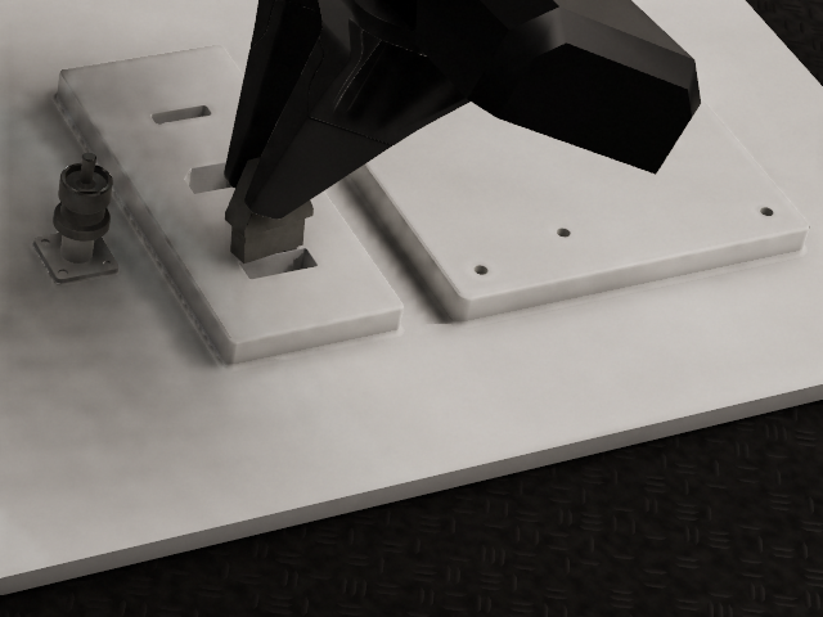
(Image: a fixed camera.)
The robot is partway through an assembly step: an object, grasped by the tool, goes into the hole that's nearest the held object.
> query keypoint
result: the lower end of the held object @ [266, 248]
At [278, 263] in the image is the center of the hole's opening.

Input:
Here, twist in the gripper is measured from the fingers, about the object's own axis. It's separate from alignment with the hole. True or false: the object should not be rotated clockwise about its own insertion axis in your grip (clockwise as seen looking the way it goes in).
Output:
False

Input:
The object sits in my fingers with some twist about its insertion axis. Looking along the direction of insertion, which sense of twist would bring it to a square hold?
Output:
Clockwise

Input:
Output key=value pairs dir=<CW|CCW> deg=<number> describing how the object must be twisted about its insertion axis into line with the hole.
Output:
dir=CW deg=8

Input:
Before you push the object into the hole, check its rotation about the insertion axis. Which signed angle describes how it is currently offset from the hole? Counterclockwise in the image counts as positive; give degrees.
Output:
+8°

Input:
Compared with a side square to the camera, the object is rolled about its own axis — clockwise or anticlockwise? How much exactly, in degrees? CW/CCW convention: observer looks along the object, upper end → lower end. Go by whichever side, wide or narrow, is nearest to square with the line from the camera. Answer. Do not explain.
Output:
36 degrees anticlockwise

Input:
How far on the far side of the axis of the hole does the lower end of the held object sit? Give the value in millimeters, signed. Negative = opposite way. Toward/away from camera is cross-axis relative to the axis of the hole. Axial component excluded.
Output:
4

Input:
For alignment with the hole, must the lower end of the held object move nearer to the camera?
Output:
Yes

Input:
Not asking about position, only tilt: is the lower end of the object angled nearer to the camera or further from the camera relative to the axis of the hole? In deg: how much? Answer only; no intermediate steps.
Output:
5 degrees nearer

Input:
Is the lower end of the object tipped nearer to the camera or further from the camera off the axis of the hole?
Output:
Nearer

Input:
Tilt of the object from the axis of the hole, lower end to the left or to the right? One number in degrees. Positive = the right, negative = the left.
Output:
5

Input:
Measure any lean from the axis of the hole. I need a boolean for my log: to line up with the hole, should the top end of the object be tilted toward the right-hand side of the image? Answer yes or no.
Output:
yes

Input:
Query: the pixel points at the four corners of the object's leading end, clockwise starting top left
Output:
[230, 251], [289, 232], [303, 245], [243, 264]

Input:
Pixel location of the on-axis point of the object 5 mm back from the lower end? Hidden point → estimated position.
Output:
[267, 232]

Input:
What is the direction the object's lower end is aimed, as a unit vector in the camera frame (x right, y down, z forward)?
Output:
[-0.09, 0.82, 0.57]

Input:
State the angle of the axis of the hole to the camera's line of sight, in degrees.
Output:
50

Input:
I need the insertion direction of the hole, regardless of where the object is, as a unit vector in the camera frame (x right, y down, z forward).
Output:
[-0.16, 0.75, 0.64]

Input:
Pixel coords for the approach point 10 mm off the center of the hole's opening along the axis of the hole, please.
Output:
[283, 233]

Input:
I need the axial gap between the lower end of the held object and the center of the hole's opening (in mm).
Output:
1

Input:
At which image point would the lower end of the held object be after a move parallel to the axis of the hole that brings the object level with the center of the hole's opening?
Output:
[266, 251]

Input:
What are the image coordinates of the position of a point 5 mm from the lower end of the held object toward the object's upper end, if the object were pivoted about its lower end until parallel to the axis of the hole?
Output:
[269, 233]
